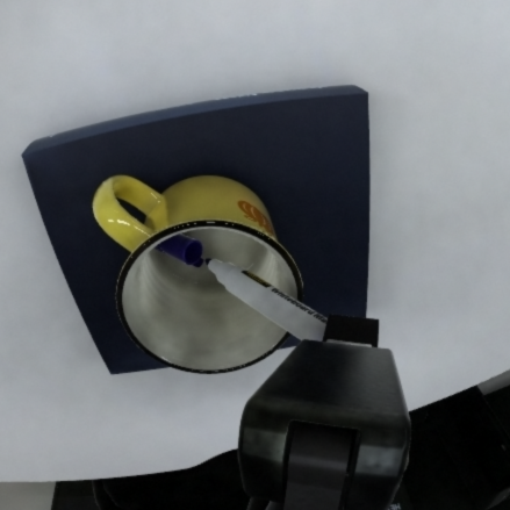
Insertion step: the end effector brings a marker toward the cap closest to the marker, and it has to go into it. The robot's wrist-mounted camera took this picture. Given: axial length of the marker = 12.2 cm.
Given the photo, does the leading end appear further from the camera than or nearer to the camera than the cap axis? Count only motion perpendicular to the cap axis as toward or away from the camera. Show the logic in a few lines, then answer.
Leading end at (205, 259), cap at (193, 252)
Gap along the axis ≈ 7.4 mm
Pushed straight in, it lands at (197, 256)
Its miss has a component of 5.4 px further from the camera
Scale that way ≈ 1.16 px/mm
Offset = 5.4 / 1.16 = 4.7 mm
So: Further

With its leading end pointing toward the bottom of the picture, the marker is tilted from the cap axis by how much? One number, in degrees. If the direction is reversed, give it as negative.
-6

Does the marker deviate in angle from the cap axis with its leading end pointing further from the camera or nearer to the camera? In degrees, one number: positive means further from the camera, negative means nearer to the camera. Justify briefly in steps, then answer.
Leading end at (205, 259)
50 mm back along its center line: (261, 296)
If it were straight, that would be at (271, 288)
The difference has a component of 5.2 px nearer to the camera
At about 1.04 px/mm, that's 5.2 / 1.04 = 5.0 mm
Its rear end leans asin(5.0 / 50) = 6° that way, so its leading end points further from the camera
So: +6

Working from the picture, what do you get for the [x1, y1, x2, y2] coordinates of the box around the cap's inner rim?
[184, 242, 201, 263]

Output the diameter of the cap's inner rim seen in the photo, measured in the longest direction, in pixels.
22 px

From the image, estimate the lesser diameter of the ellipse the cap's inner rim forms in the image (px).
15 px

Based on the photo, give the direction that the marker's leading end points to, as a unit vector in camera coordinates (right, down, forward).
[-0.67, -0.36, 0.65]

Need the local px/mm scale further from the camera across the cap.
1.2

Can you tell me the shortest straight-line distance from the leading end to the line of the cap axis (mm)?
4.7 mm
